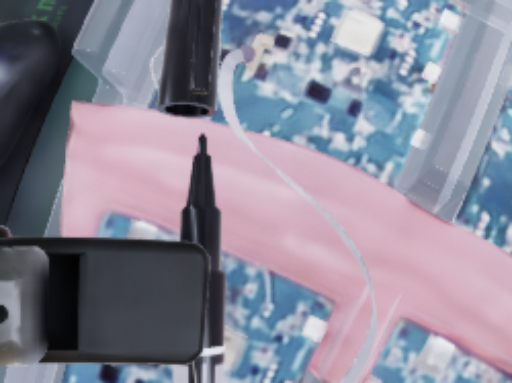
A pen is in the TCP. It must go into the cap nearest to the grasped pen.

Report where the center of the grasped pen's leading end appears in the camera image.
(202, 133)

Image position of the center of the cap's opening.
(186, 110)

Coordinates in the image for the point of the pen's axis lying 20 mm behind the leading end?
(200, 237)

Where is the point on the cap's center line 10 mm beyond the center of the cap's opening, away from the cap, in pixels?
(182, 160)

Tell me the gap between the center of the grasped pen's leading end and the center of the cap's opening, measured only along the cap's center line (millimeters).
4.5

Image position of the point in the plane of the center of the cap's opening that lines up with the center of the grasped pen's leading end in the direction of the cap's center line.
(204, 111)

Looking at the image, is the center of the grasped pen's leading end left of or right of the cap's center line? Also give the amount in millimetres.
3.2 mm right

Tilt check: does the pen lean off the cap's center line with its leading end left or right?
Left

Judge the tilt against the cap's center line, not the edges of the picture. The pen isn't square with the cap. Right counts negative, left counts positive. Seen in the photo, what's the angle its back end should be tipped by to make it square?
3°

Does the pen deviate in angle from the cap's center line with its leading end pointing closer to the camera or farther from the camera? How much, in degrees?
1° farther
